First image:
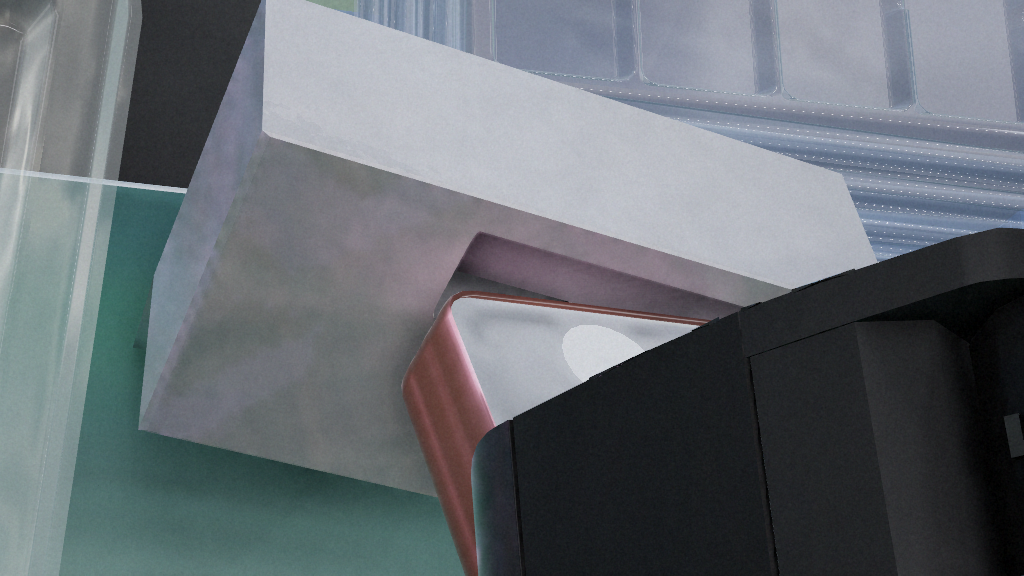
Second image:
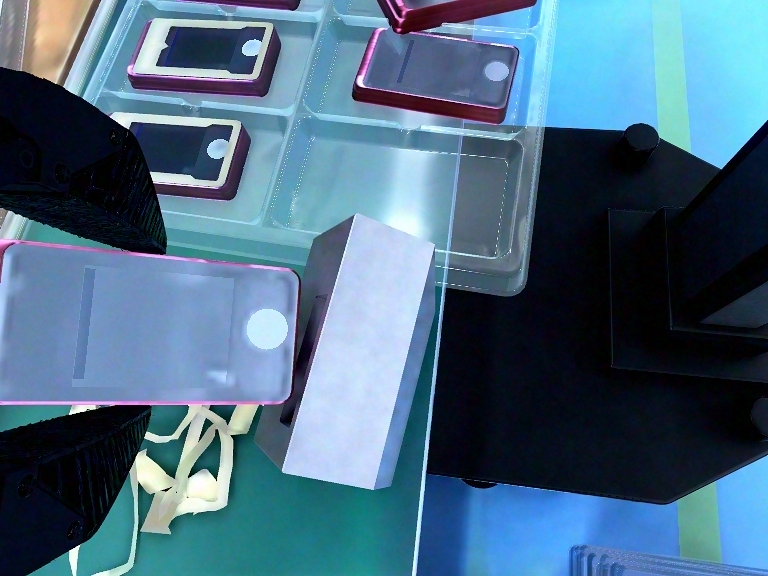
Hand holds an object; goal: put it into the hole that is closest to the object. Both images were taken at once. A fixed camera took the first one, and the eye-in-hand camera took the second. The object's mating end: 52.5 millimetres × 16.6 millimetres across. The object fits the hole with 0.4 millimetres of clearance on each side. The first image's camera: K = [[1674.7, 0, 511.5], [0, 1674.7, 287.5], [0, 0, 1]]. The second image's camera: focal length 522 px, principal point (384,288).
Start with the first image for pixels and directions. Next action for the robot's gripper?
Swing the object's back end 11° left and 7° to the near side, pivoting on its leading end. Move the object 7.2 mm right and 2.7 mm to the far side. Then slide it straight in.
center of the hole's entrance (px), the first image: (617,320)
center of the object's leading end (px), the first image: (571,344)
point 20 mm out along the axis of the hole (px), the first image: (638,415)
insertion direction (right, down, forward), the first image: [-0.10, -0.65, 0.75]
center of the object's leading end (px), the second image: (293,335)
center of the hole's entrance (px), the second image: (303,358)
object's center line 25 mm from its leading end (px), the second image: (229,332)
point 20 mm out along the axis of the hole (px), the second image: (254,344)
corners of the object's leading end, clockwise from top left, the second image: (292,277), (303,274), (294,400), (284,394)
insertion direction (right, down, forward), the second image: [0.88, 0.31, 0.36]
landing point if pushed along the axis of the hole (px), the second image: (307,339)
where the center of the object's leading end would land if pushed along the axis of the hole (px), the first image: (566,316)
